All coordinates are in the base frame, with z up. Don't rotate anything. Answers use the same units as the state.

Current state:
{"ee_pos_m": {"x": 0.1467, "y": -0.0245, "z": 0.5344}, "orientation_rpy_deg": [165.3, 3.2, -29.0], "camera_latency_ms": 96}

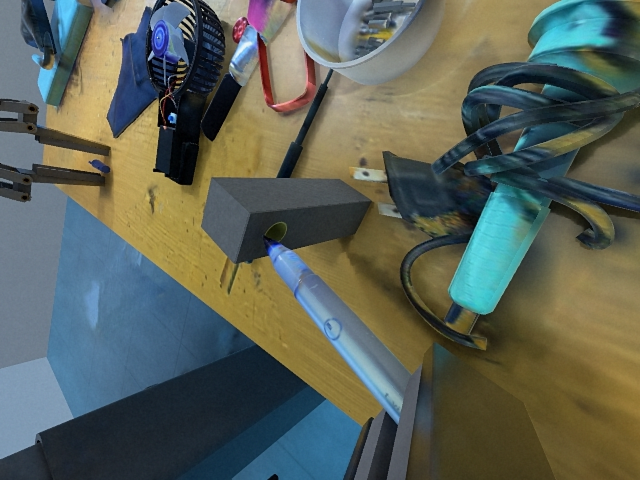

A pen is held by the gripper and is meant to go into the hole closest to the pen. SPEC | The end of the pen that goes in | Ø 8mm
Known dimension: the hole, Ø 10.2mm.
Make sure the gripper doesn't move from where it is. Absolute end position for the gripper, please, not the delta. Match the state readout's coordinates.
{"x": 0.1467, "y": -0.0245, "z": 0.5344}

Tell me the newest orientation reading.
[165.3, 3.2, -29.0]
